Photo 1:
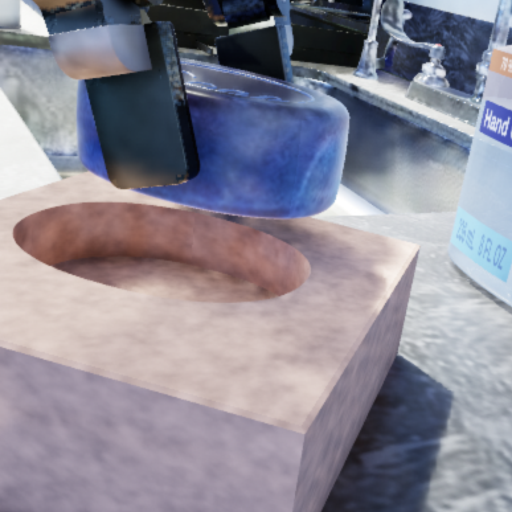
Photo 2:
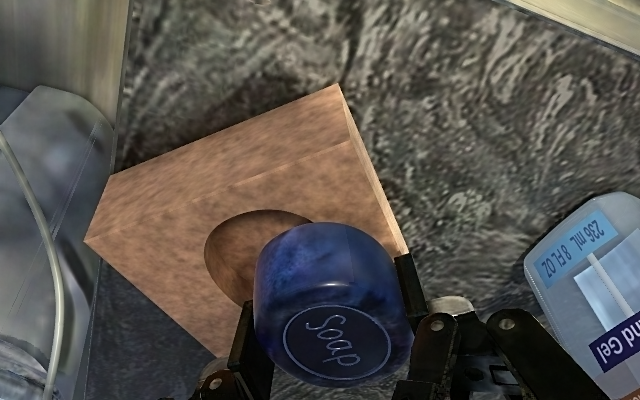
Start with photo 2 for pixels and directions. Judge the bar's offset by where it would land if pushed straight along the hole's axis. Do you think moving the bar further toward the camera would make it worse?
Yes

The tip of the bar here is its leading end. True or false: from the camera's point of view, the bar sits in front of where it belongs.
True

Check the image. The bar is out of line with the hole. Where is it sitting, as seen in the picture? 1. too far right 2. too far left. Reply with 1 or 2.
1

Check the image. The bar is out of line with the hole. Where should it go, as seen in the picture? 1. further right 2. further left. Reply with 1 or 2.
2
